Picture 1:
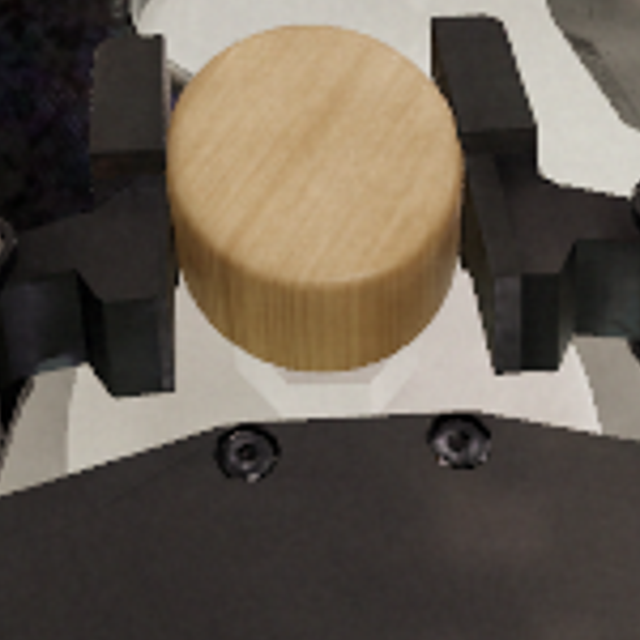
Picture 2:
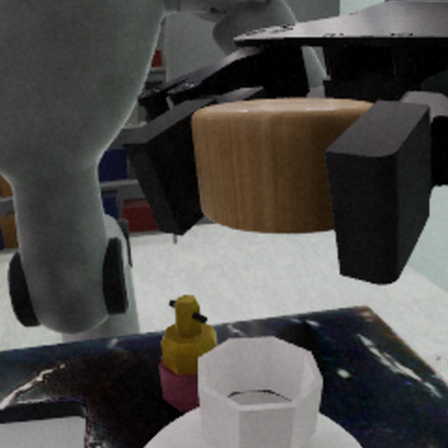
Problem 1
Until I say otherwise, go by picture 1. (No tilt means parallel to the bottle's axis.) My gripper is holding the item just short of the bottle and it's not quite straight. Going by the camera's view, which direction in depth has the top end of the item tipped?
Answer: Away from the camera

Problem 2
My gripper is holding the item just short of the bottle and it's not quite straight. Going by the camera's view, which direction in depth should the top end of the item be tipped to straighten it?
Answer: Toward the camera

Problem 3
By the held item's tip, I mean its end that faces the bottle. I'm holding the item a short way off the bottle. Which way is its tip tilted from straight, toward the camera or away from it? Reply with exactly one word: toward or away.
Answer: toward

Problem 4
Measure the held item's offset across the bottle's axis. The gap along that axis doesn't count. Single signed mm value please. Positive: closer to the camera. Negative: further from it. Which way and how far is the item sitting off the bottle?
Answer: 7.0

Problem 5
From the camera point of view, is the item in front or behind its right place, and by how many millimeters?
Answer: In front, 7.0 mm
